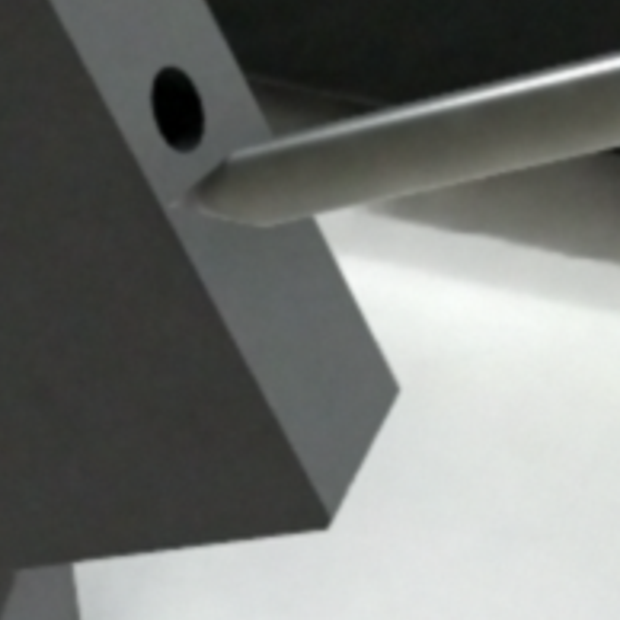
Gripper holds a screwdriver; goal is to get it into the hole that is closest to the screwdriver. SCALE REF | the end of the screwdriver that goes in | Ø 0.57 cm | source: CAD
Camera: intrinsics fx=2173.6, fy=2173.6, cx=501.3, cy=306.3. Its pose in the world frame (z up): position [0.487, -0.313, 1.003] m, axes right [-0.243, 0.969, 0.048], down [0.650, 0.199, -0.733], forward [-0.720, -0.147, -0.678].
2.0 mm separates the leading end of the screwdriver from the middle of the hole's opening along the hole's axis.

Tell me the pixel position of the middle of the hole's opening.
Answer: [178, 109]

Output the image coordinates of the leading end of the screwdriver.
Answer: [169, 205]

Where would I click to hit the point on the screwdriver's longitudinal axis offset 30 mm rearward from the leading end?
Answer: [563, 112]

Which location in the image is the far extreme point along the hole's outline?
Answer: [202, 105]

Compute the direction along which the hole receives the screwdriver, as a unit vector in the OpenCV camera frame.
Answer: [-0.89, 0.15, 0.44]

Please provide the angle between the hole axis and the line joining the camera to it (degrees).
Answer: 57°

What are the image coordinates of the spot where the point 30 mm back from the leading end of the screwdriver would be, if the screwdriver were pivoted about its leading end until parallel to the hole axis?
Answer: [568, 120]

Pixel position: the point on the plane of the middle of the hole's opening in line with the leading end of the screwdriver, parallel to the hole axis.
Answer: [144, 211]

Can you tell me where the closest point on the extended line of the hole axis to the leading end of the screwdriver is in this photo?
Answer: [201, 104]

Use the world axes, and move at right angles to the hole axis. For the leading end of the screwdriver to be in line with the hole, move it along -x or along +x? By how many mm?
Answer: -x, 9.1 mm

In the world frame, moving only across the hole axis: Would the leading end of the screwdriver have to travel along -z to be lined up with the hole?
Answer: No

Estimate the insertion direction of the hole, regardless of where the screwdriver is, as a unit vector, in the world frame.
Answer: [0.00, -0.89, -0.45]

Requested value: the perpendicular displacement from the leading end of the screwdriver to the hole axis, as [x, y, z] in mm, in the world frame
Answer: [-9.1, -0.9, 1.7]

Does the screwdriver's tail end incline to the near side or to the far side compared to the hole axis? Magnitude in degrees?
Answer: Near side, 1°

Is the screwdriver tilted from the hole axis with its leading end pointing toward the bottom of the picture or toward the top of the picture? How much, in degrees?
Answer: Down, 1°

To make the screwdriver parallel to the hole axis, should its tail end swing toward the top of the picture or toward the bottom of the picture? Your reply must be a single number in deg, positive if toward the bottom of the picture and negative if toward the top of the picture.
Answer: 1

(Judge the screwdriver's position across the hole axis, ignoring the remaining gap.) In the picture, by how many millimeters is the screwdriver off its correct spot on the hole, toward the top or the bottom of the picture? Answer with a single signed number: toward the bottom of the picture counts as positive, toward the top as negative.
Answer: +6.3 mm

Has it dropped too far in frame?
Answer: Yes

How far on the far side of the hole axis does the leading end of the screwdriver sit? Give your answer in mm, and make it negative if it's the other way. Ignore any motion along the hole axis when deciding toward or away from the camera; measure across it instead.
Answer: -6.9

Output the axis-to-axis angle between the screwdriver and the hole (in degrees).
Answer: 1°
